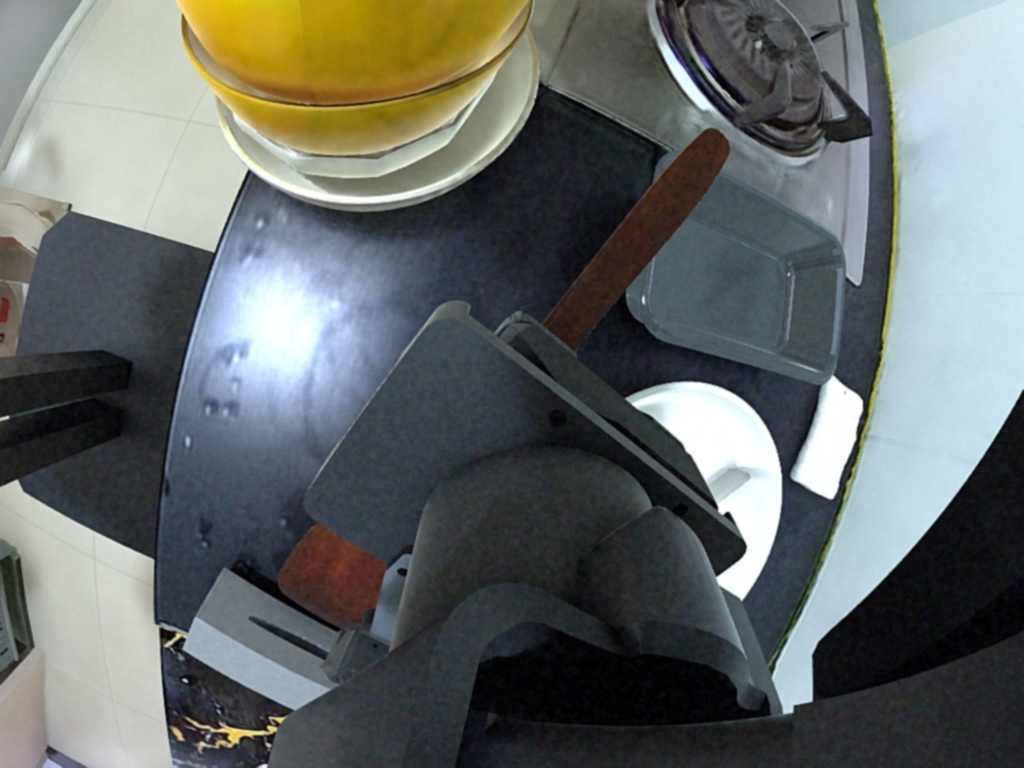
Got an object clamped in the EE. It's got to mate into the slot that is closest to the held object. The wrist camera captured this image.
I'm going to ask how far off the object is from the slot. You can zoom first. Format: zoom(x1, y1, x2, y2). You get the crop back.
zoom(160, 178, 750, 768)
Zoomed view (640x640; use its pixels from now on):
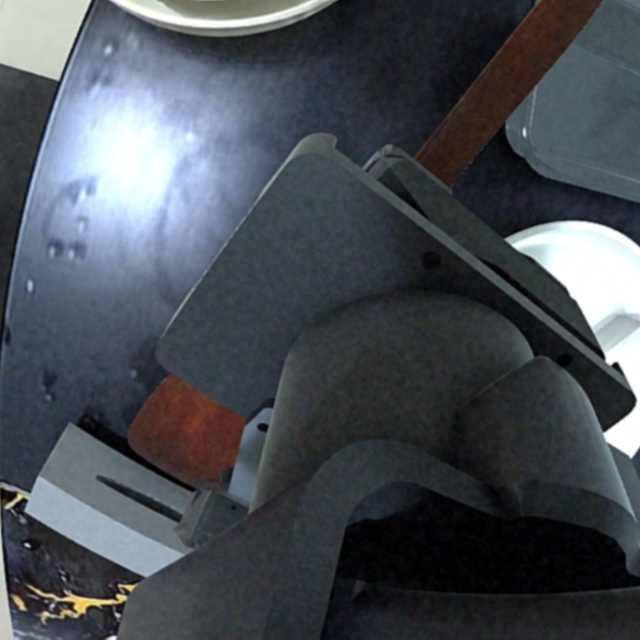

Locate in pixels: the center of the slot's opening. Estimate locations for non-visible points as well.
(162, 507)

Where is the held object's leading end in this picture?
(180, 480)

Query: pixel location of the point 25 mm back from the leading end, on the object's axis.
(201, 454)

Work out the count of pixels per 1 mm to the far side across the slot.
1.4

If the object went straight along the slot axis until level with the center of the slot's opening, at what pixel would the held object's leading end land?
(166, 495)

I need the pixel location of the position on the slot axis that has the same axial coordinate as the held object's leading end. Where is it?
(175, 492)

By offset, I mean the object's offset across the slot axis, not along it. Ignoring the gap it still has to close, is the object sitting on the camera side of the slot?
No

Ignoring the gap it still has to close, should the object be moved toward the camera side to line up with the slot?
Yes

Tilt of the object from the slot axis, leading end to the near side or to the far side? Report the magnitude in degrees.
near side, 5.2°
